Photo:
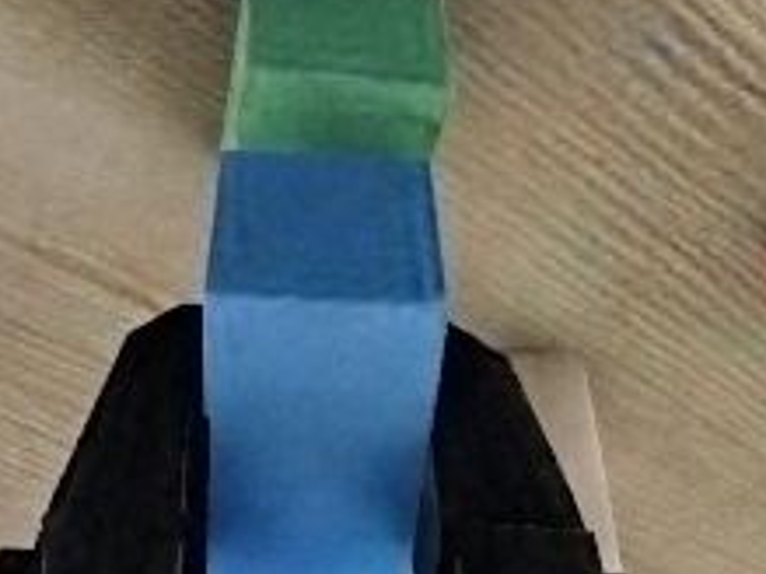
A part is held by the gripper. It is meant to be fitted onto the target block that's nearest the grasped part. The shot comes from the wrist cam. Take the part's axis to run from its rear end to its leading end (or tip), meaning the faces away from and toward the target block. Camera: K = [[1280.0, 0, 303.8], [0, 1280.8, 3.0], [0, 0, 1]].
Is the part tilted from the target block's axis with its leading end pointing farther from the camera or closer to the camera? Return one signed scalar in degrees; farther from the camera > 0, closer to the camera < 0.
15
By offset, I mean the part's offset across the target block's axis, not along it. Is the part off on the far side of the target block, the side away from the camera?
Yes
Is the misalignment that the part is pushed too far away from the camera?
Yes
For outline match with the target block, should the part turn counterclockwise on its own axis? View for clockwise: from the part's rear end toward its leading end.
No
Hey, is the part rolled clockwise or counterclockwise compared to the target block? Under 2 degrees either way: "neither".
Counterclockwise
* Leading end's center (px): (312, 318)
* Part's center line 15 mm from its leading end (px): (312, 396)
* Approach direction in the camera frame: [0.00, -0.69, 0.73]
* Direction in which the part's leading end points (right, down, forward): [0.01, -0.48, 0.88]
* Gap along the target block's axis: 16.4 mm
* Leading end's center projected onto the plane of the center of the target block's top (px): (312, 225)
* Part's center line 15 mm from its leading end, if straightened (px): (313, 414)
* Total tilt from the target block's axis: 15 degrees
